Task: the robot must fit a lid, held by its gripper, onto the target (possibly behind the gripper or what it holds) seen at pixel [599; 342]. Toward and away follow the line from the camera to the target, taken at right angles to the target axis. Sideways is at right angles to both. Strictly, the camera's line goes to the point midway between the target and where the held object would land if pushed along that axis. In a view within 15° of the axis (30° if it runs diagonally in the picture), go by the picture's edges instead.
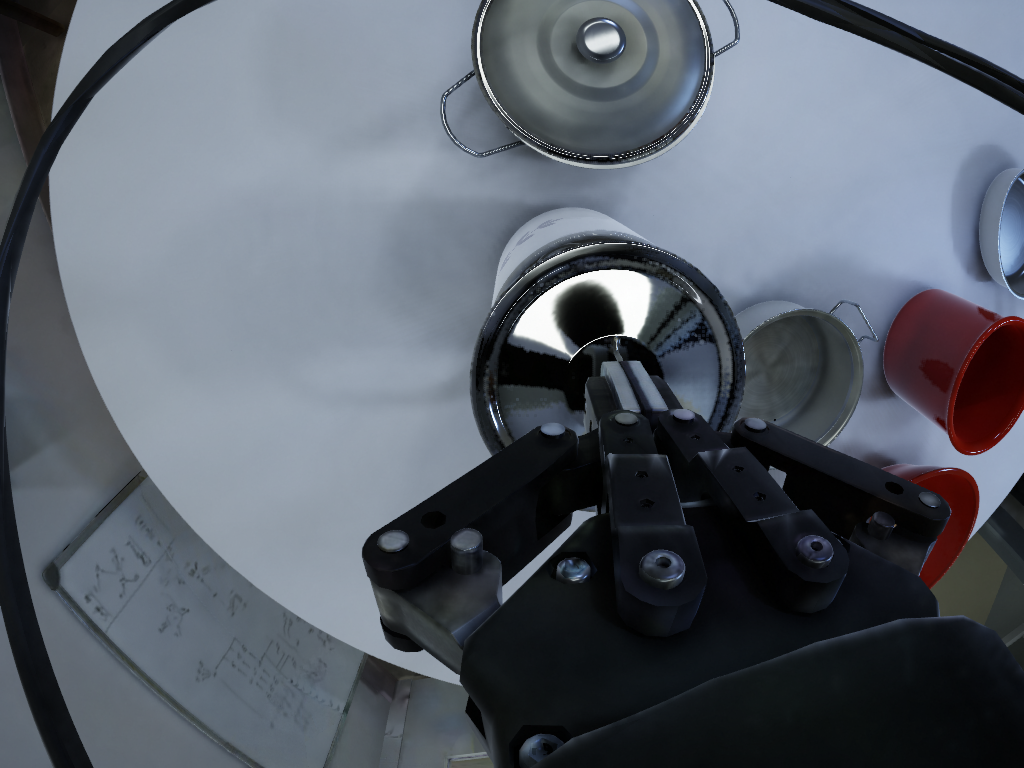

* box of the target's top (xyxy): [487, 230, 705, 438]
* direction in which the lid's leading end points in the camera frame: [0.01, -0.27, 0.96]
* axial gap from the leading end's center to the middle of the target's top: 12 mm
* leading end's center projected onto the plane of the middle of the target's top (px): (607,371)
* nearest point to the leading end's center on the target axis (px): (604,353)

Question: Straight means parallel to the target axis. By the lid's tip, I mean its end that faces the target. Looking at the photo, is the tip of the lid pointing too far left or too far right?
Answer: It's pointing too far left.

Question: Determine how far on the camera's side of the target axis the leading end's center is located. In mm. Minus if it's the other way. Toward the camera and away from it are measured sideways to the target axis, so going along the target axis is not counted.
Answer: -12

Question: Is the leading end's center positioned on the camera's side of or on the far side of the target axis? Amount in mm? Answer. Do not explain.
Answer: far side, 12 mm

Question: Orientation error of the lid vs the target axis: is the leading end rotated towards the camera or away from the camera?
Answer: away
